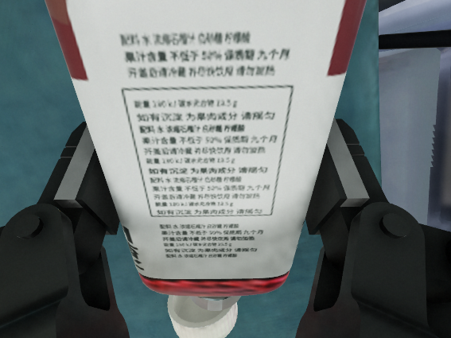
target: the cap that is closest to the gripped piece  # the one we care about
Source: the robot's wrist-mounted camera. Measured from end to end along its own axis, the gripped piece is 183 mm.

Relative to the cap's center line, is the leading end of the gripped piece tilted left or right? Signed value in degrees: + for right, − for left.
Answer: -5
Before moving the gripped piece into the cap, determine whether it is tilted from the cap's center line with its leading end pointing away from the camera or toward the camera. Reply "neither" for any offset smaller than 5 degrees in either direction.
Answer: away
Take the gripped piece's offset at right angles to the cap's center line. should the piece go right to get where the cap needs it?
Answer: no
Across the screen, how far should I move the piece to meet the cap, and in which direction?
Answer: 9.5 mm to the left
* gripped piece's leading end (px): [215, 281]
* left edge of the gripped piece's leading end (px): [186, 287]
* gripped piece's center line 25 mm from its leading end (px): [214, 252]
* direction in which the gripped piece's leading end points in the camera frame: [0.02, 0.82, 0.57]
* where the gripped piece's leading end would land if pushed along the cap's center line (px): [217, 293]
